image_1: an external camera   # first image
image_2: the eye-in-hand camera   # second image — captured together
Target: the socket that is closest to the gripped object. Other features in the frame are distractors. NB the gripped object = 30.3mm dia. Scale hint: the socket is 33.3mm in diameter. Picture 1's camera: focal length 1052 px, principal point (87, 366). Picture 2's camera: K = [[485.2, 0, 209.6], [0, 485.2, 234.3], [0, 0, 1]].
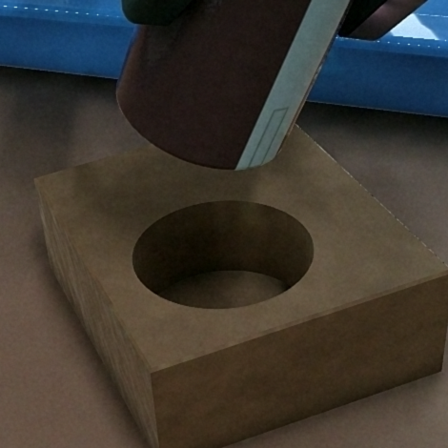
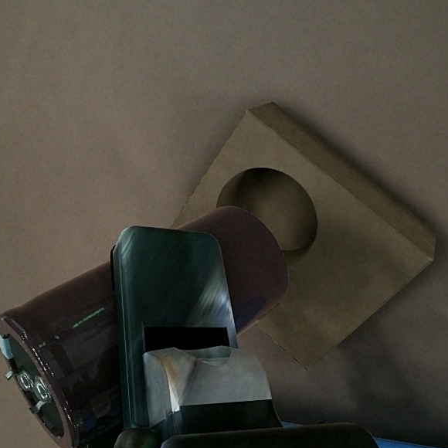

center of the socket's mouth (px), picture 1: (221, 251)
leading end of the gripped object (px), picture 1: (199, 115)
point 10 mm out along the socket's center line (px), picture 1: (219, 206)
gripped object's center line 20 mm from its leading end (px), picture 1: (240, 11)
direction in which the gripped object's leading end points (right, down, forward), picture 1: [-0.25, 0.64, 0.73]
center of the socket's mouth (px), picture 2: (264, 220)
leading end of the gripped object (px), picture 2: (245, 258)
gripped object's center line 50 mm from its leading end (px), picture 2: (78, 357)
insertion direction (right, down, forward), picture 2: [0.43, -0.33, 0.84]
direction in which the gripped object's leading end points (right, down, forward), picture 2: [0.72, -0.38, 0.58]
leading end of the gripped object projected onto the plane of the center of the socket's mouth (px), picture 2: (276, 226)
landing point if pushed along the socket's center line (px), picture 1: (207, 241)

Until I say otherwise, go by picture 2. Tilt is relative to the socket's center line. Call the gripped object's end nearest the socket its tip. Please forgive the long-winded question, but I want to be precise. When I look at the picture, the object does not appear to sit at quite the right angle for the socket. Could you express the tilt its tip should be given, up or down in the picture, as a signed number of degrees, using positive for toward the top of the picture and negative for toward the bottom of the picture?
-7.9°

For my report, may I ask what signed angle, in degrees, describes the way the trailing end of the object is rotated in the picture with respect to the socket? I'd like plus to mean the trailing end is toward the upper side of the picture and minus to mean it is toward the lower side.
-7.9°

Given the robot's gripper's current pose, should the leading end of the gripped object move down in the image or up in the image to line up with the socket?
up

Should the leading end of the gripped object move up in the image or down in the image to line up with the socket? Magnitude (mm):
up, 1.5 mm

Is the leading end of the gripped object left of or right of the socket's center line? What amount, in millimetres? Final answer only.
right, 4.1 mm

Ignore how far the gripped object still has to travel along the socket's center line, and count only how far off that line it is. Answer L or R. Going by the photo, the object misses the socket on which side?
R

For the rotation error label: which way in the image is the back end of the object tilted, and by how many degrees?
Left, 21.0°

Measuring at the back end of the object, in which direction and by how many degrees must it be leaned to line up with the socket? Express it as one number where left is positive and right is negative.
-21.0°

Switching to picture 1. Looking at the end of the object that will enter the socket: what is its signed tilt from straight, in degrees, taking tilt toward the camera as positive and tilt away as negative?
-5.4°

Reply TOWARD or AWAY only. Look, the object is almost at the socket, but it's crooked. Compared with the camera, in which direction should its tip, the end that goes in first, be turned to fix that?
TOWARD
